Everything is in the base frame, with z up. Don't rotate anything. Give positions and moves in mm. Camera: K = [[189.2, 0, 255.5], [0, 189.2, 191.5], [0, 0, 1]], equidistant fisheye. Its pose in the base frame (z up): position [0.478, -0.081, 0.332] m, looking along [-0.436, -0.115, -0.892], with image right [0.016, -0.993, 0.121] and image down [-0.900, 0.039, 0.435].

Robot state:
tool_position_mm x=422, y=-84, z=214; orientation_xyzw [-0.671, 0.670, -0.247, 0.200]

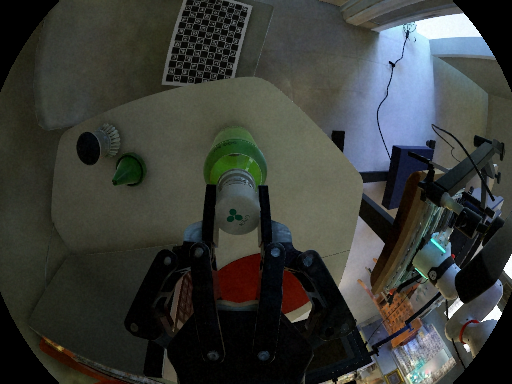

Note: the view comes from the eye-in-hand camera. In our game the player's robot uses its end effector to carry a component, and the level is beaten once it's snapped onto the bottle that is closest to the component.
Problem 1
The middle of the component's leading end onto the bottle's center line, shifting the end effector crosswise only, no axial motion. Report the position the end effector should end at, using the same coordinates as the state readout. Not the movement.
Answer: x=420, y=-84, z=214
